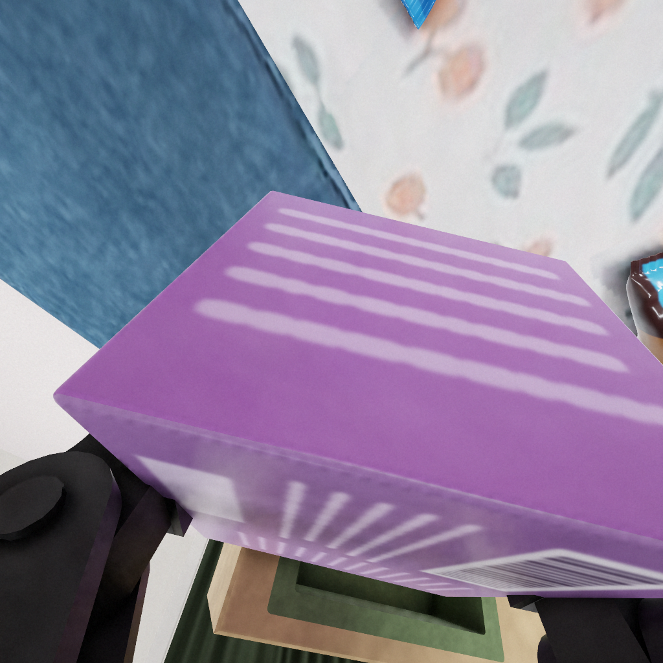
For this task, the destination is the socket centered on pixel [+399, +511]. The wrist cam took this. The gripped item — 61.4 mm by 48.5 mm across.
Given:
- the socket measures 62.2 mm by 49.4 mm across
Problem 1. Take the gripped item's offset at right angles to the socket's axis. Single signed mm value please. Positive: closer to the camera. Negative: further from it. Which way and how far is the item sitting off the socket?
24
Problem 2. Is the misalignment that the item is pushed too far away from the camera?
No
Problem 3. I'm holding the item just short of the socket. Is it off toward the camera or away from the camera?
It's off toward the camera.
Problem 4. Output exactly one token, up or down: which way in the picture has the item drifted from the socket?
up
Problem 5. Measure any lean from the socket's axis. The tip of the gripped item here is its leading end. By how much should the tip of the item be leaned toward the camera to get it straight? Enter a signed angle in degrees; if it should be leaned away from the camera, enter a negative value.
11°
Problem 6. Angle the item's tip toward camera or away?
toward
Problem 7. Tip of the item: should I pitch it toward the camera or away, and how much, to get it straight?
Toward, 11°
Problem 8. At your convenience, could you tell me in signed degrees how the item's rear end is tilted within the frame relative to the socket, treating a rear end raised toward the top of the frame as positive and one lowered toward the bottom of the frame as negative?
+11°
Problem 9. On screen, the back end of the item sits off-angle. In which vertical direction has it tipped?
Up
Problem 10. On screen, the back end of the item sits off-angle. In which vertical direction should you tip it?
Down
